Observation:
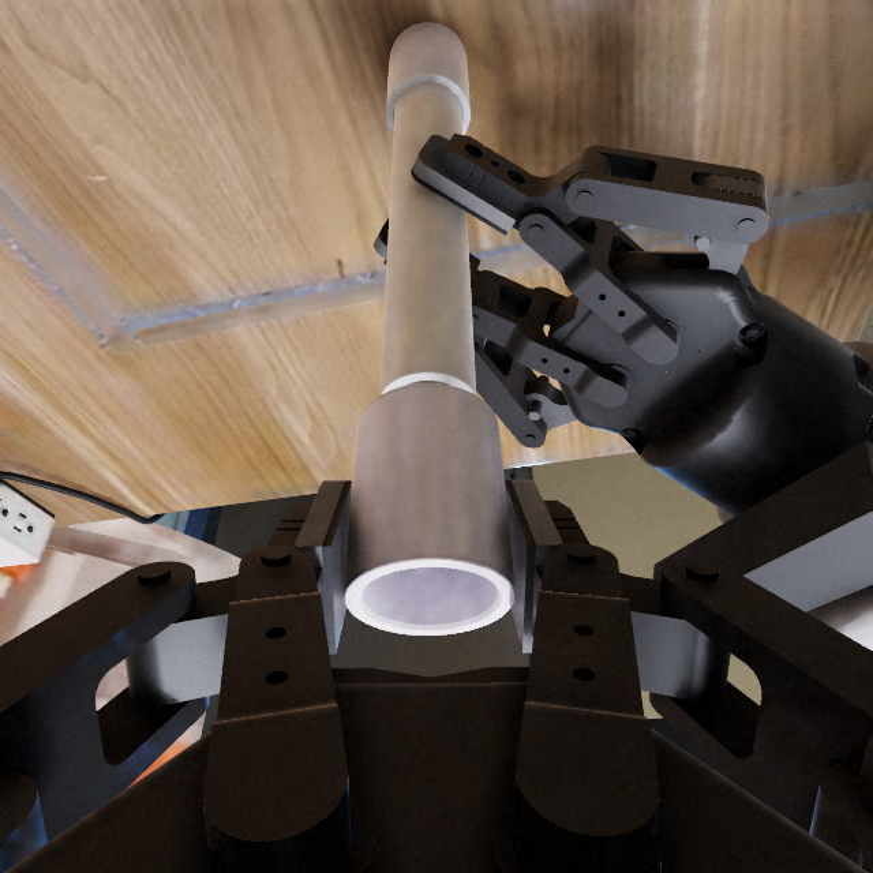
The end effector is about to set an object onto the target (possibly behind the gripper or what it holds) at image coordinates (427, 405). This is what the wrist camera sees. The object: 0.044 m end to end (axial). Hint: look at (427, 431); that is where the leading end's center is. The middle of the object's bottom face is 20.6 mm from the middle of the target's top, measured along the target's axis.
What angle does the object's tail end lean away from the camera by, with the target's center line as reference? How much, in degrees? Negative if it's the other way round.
-3.5
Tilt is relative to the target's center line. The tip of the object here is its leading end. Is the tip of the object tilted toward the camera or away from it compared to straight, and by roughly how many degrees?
Away from the camera, 3.5°
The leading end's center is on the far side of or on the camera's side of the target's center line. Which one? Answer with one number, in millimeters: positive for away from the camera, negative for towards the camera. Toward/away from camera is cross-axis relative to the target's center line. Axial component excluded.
-16.4
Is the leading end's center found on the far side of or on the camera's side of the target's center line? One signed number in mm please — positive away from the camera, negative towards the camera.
-16.4
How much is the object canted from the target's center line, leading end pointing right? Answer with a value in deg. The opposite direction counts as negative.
-0.9
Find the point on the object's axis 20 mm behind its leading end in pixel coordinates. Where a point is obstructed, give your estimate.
(428, 501)
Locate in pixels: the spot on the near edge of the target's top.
(428, 373)
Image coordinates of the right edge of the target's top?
(476, 405)
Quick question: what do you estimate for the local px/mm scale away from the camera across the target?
2.2
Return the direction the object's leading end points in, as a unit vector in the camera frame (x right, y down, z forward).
[-0.02, -0.78, 0.63]
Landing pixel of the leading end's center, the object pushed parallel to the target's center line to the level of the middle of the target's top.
(427, 365)
